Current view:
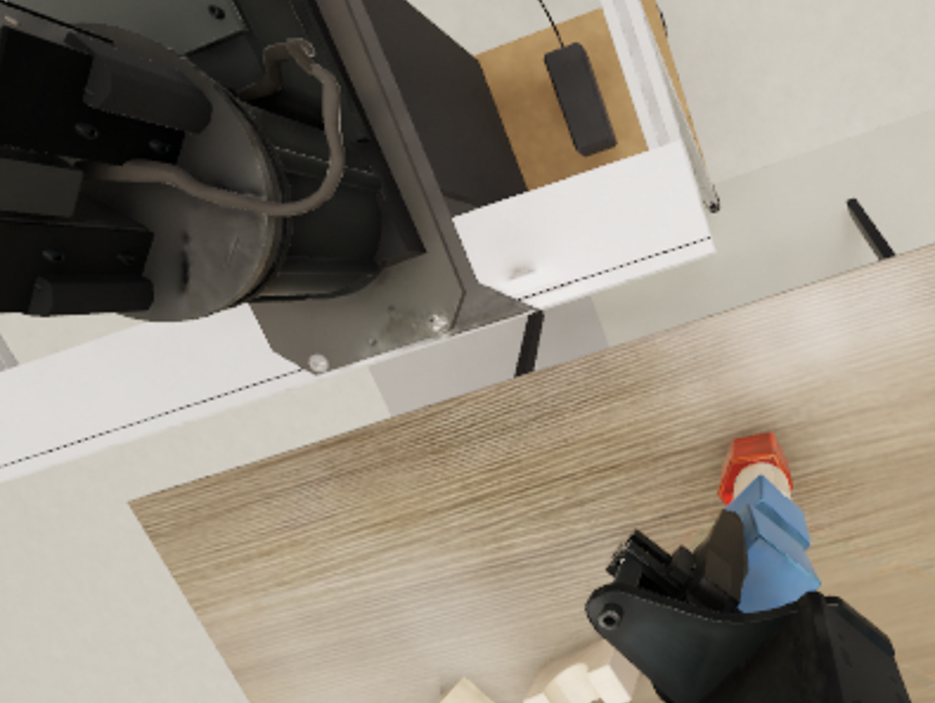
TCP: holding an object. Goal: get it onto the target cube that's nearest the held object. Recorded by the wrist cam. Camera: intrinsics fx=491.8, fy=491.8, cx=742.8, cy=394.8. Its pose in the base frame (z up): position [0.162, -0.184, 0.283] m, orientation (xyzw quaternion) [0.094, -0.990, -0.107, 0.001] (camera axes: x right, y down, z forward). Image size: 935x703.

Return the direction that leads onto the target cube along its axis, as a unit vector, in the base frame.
[0.00, 0.00, -1.00]

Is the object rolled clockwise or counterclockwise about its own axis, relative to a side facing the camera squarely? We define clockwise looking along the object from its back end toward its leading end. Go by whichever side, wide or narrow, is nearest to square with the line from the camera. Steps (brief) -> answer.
Across its leading end, its midline runs from (725, 580) to (776, 524)
Square to the camera, that would run from (714, 563) to (787, 541)
So it's rolled about 33° counterclockwise
Final answer: Counterclockwise

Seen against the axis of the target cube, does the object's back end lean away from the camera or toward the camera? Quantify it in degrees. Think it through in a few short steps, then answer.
If it were straight, the object would be seen about 30° from end-on
It's seen about 28° from end-on
Its back end leans 30 - 28 = 2° toward the camera, so its leading end points away from the camera
Final answer: 2 degrees toward

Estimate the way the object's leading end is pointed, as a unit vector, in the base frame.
[0.12, 0.08, -0.99]

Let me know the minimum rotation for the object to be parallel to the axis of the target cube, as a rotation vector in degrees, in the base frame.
[-5, 7, 0]

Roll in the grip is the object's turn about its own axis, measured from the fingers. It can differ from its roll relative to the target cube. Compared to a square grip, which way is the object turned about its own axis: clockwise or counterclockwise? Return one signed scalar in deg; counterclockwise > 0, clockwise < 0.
0

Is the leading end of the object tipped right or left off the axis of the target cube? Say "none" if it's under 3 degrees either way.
Left

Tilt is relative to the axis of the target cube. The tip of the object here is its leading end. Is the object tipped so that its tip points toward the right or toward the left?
Its tip points toward the left.

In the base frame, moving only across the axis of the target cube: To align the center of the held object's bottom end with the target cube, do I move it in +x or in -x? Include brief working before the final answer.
Move right ≈ 4.5 mm, along [-0.98, -0.21, 0.00]
Move away from the camera ≈ 0.7 mm, along [-0.21, 0.98, 0.00]
x: 4.5 × -0.98 + 0.7 × -0.21 = -4.6 mm
Final answer: -x

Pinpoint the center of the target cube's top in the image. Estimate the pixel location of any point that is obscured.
(762, 546)

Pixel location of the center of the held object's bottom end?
(751, 552)

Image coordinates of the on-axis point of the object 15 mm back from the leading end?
(756, 571)

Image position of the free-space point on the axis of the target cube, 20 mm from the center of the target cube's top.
(763, 574)

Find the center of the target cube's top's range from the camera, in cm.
21.0 cm

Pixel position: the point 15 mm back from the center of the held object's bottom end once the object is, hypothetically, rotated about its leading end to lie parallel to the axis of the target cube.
(751, 573)

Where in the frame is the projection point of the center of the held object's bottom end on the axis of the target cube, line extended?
(762, 553)

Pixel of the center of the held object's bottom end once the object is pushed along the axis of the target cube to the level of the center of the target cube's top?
(751, 544)
